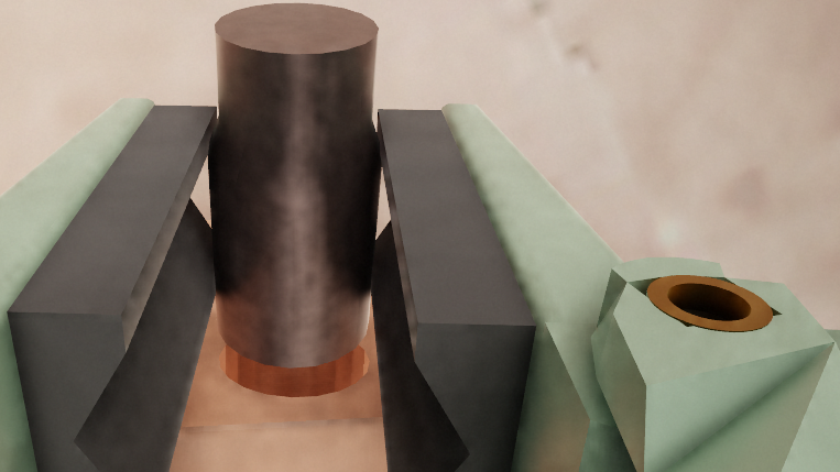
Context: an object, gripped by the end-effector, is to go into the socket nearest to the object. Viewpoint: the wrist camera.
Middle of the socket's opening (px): (294, 358)
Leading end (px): (292, 317)
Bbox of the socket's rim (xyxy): [219, 325, 369, 397]
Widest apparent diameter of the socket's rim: 150 px
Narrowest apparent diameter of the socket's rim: 72 px
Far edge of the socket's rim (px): (294, 325)
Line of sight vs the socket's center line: 62 degrees

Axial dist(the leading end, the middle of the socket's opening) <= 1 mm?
No
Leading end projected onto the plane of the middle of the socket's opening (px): (291, 378)

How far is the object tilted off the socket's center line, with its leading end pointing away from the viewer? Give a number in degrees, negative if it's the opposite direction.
12

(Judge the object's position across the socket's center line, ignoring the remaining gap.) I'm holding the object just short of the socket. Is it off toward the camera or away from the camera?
It's off toward the camera.

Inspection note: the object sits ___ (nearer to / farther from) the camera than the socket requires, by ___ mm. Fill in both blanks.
Nearer to, 5.7 mm
